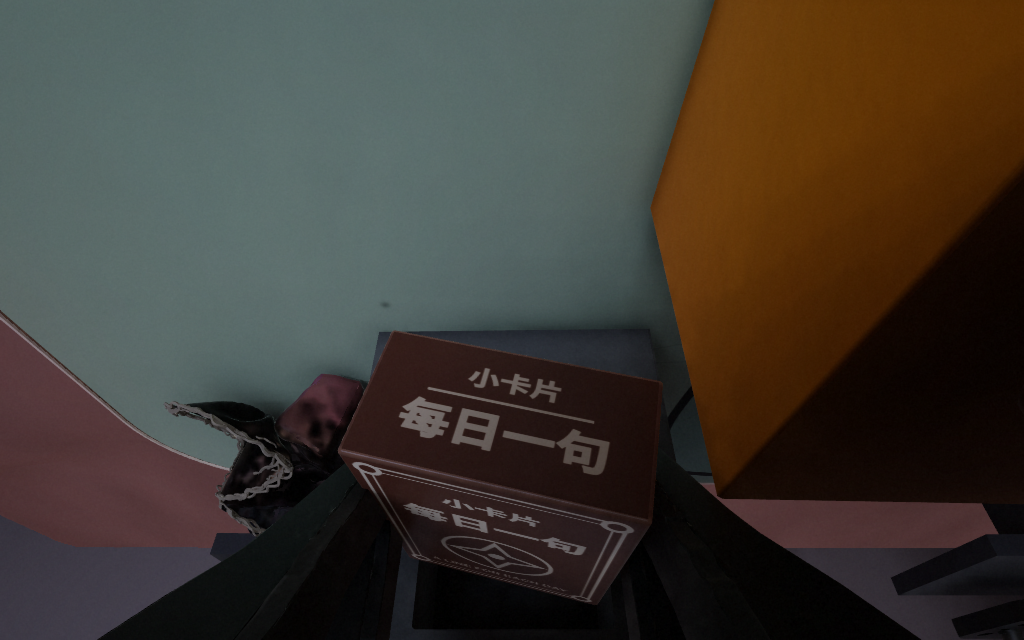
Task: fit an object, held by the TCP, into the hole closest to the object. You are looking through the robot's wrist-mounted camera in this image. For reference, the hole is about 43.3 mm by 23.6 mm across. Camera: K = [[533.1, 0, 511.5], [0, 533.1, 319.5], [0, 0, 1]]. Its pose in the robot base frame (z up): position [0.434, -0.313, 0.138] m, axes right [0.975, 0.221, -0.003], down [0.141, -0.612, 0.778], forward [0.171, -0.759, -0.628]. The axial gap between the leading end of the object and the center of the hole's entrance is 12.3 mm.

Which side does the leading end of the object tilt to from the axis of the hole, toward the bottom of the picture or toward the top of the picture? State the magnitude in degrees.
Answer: Up, 2.0°
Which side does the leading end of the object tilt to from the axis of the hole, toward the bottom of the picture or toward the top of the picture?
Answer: Up
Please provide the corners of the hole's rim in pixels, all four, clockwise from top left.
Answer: (423,517), (603,516), (615,629), (411,629)
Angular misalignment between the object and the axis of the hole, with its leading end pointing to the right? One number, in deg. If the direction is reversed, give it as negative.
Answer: -0.6
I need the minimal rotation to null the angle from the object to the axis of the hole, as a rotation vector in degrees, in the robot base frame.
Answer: [-2, 0, 1]
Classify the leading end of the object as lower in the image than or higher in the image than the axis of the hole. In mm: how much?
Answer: Higher, 4.6 mm
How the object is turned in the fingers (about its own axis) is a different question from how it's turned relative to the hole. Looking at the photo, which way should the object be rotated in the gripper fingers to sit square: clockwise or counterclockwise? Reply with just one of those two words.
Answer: counterclockwise
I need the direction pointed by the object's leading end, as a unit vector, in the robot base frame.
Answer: [0.23, -0.97, -0.04]
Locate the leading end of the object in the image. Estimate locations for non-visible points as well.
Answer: (511,531)
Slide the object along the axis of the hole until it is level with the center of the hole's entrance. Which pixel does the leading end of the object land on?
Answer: (512,548)
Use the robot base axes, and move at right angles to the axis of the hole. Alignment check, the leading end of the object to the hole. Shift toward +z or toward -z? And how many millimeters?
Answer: +z, 4.6 mm
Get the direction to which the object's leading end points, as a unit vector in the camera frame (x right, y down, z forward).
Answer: [0.01, 0.60, 0.80]
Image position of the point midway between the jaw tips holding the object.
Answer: (508,462)
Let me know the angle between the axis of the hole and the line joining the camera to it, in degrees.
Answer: 13.8°
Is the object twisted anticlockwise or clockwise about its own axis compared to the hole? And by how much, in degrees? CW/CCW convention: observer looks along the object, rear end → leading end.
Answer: Clockwise, 13.2°
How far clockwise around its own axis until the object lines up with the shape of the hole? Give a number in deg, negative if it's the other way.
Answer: -13.2
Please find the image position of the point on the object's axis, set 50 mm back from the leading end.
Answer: (506,430)
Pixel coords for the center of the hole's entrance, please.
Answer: (513,569)
